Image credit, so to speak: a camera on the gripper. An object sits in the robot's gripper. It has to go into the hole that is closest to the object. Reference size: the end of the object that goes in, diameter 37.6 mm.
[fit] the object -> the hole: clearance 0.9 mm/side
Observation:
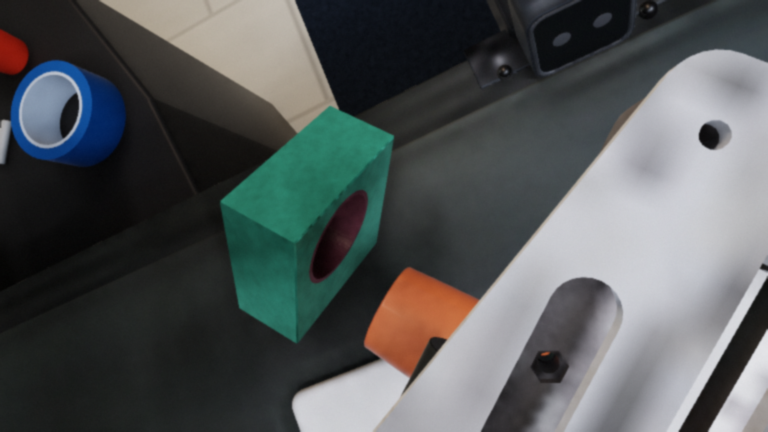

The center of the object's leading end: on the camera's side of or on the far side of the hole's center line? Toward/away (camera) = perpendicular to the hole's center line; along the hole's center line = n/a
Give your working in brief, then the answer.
Leading end at [387, 306], hole at [340, 236]
Gap along the axis ≈ 32.5 mm
Pushed straight in, it lands at [316, 266]
Its miss has a component of 6.3 px towards the camera
Scale that way ≈ 0.78 px/mm
Offset = 6.3 / 0.78 = 8.1 mm
=> camera's side

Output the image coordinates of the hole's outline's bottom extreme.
[316, 279]

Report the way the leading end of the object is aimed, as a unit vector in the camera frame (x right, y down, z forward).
[-0.86, -0.45, 0.24]

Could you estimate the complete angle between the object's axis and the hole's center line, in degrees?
1
